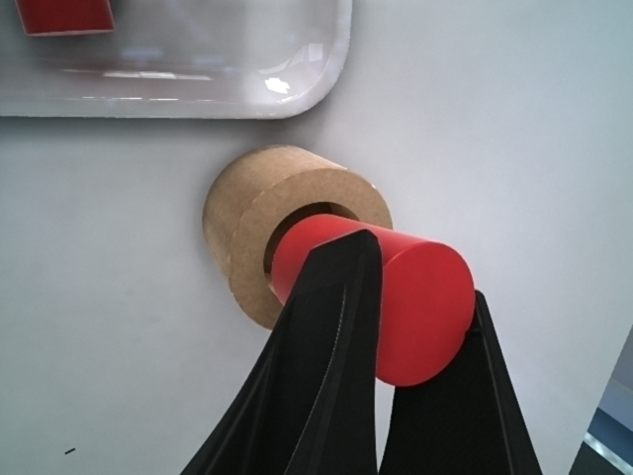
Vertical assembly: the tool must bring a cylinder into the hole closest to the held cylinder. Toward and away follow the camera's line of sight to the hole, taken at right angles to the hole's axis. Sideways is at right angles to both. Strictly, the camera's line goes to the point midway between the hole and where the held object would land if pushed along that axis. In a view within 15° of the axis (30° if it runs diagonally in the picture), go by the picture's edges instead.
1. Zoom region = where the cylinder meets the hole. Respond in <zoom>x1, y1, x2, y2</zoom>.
<zoom>170, 100, 450, 380</zoom>
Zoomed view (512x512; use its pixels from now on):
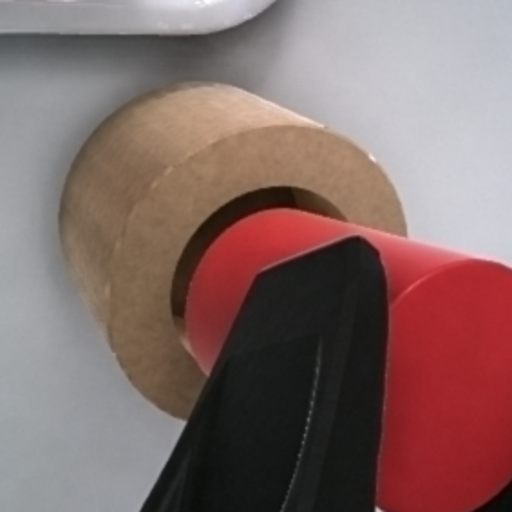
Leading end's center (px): (274, 304)
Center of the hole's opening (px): (269, 285)
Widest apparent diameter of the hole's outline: 207 px
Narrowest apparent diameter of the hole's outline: 171 px
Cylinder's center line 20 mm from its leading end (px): (335, 334)
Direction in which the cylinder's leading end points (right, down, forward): [-0.47, -0.18, 0.86]
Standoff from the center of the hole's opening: 12.6 mm
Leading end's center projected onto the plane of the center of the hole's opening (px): (247, 278)
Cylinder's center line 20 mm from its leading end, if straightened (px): (327, 355)

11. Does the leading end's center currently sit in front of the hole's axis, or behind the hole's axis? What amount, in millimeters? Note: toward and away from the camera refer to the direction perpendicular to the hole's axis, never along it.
In front, 4.9 mm

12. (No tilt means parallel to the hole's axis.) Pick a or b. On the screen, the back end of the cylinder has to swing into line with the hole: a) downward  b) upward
a

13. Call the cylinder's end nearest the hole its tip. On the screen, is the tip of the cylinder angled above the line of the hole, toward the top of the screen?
No
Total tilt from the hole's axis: 10°
